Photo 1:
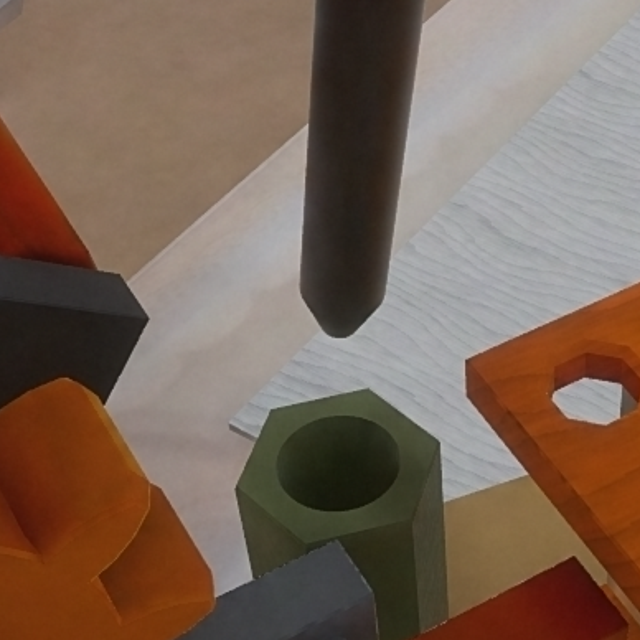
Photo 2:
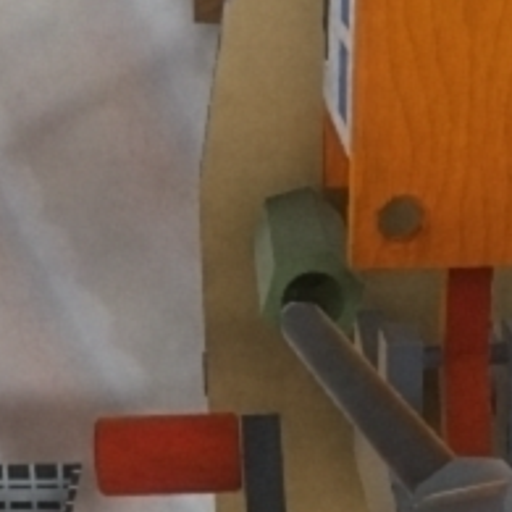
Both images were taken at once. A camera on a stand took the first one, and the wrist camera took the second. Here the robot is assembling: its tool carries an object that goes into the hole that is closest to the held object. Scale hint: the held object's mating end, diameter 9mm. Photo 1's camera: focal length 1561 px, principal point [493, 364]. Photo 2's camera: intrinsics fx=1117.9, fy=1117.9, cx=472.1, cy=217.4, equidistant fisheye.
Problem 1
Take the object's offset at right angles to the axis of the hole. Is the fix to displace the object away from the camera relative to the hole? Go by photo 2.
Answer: Yes
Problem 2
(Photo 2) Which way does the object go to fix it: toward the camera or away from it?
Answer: Away from the camera, 5.2 mm.
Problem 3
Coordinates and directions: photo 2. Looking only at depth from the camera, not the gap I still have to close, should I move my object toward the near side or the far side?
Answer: Toward the far side.
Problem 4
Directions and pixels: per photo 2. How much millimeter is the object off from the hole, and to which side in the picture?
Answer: 4.7 mm to the left
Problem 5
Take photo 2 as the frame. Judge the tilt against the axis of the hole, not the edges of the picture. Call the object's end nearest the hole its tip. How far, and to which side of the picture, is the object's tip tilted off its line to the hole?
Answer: 13° to the left
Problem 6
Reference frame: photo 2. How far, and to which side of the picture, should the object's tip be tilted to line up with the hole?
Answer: 13° to the right
